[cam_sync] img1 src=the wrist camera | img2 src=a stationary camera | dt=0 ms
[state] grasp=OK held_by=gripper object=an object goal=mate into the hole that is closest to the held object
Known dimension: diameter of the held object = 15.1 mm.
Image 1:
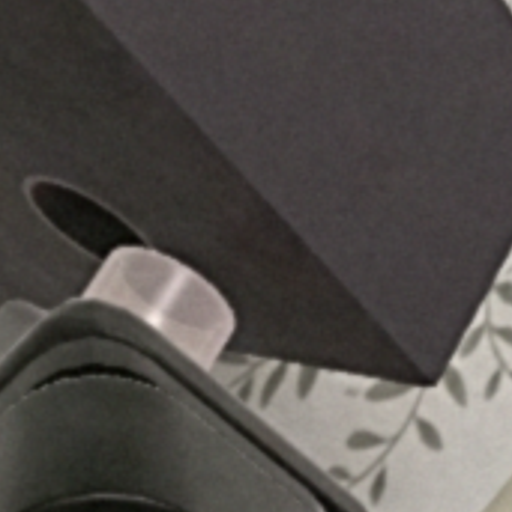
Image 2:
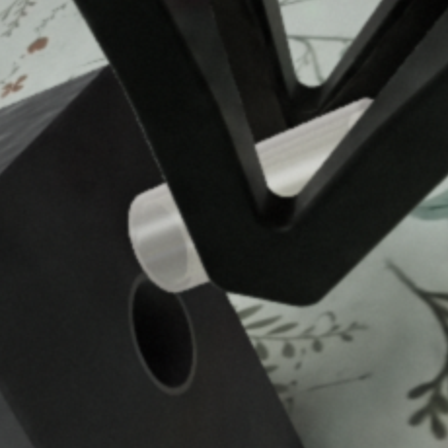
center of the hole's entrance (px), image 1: (92, 228)
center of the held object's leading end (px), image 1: (171, 292)
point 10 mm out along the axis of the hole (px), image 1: (42, 300)
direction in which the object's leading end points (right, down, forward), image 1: [0.49, -0.76, 0.43]
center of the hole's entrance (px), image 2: (163, 332)
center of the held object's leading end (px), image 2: (161, 242)
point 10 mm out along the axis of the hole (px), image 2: (224, 315)
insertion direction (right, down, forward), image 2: [-0.84, 0.25, 0.48]
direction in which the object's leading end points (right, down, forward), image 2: [-0.78, 0.30, 0.55]
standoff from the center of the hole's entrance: 3.0 mm
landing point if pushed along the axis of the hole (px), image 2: (143, 248)
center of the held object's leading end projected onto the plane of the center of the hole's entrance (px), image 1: (186, 269)
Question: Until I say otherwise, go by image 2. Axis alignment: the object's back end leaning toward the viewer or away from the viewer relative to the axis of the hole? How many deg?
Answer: toward, 4.7°
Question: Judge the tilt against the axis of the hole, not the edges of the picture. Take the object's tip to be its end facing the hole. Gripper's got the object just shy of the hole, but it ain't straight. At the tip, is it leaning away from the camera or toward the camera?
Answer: Away
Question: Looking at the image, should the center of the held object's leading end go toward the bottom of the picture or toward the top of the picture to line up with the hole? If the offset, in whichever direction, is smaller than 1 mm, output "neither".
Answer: down
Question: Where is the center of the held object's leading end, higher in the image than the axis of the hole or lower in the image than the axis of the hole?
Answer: higher
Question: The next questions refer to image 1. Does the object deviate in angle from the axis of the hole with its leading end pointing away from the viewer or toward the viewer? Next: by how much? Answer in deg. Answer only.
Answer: away, 5.9°
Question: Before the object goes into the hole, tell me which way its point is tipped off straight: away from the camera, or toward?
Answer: Away
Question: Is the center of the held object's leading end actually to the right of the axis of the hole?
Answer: yes
